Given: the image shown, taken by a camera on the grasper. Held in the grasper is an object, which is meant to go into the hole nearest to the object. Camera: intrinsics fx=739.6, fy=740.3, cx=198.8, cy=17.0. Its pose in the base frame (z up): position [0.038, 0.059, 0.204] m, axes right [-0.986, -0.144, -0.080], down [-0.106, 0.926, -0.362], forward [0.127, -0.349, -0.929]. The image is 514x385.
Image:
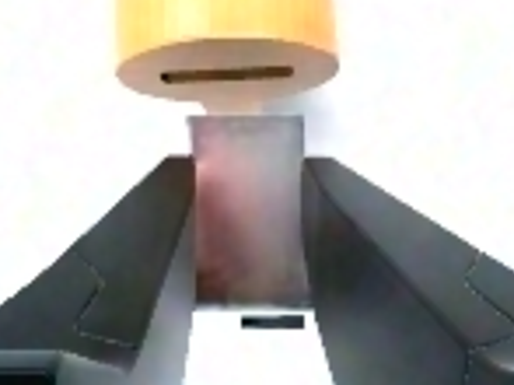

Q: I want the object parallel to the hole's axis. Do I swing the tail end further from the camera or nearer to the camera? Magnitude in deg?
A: further, 2.9°
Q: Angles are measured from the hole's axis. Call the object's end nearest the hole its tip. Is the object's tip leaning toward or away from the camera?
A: It's leaning away from the camera.
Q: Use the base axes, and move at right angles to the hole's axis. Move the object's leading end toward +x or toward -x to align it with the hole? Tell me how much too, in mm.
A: +x, 2.4 mm
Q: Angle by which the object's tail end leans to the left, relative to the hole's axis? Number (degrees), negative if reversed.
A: 1.2
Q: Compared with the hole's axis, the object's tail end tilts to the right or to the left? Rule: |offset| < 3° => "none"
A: none
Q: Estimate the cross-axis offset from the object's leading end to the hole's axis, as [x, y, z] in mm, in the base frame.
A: [2.4, 0.4, 0.0]
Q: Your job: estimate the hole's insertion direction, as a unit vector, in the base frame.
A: [0.17, -0.99, 0.00]
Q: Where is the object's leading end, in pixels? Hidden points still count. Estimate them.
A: [244, 115]
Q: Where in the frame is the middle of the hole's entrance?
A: [227, 75]
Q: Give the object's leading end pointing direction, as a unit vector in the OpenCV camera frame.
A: [0.00, -0.91, 0.41]
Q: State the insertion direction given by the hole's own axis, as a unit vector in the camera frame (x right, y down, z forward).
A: [-0.02, -0.93, 0.36]
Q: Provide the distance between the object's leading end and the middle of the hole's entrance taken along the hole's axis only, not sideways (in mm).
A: 6.7 mm
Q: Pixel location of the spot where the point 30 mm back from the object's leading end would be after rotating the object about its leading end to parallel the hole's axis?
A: [253, 323]
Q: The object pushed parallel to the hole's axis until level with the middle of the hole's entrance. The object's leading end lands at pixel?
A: [242, 74]
